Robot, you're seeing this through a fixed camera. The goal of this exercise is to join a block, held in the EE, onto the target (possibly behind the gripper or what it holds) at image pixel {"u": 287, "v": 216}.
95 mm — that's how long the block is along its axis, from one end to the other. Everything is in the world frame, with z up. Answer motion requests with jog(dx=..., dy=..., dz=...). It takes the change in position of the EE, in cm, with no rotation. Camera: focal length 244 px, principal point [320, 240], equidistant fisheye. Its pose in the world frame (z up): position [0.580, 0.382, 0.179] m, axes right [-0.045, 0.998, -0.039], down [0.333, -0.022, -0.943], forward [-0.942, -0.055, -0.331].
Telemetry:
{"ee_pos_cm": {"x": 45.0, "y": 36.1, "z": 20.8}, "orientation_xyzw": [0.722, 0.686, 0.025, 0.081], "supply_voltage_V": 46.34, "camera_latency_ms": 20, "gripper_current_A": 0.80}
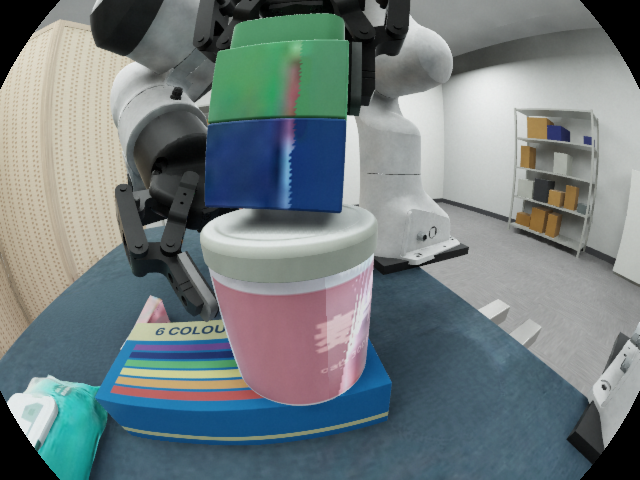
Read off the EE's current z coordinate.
20.8
